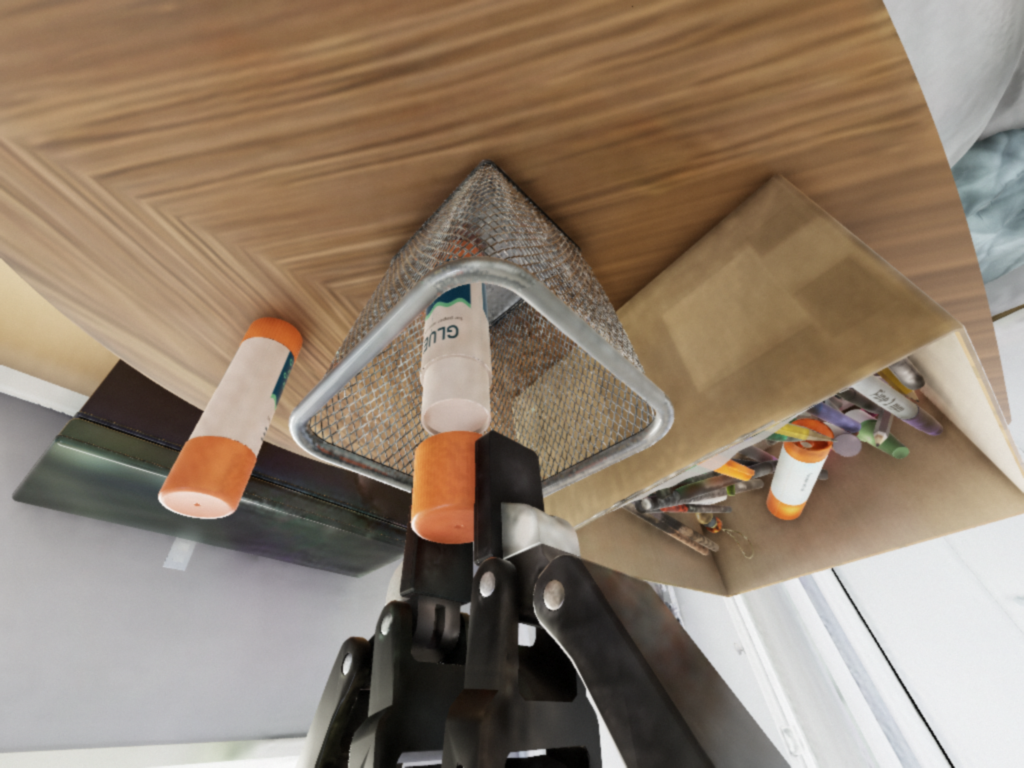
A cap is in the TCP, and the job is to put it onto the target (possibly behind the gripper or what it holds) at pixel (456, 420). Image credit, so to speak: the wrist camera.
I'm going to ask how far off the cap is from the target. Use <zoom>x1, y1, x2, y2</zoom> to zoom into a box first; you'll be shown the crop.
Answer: <zoom>350, 350, 540, 540</zoom>
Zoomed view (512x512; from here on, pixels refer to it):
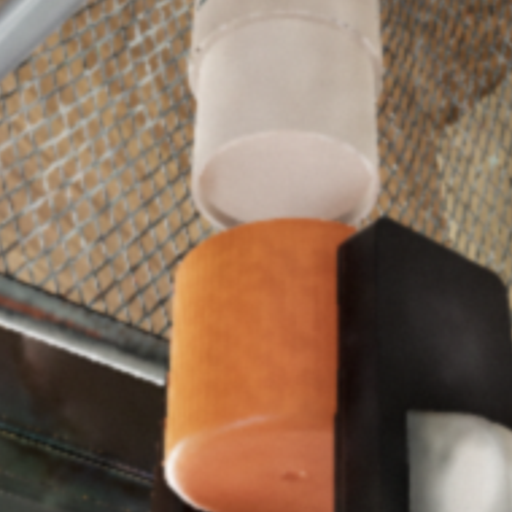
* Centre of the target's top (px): (286, 191)
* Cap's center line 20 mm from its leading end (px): (292, 438)
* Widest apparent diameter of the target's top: 188 px
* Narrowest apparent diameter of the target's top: 114 px
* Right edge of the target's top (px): (380, 191)
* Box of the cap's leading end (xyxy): [175, 216, 404, 339]
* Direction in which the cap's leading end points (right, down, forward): [-0.09, -0.74, 0.66]
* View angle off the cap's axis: 58°
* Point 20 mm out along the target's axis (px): (284, 328)
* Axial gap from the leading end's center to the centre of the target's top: 12.3 mm
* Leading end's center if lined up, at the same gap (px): (284, 272)
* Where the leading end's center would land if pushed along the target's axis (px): (292, 201)
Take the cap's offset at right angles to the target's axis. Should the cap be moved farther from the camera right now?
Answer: No
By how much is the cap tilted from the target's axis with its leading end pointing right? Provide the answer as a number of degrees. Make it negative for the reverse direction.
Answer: -1
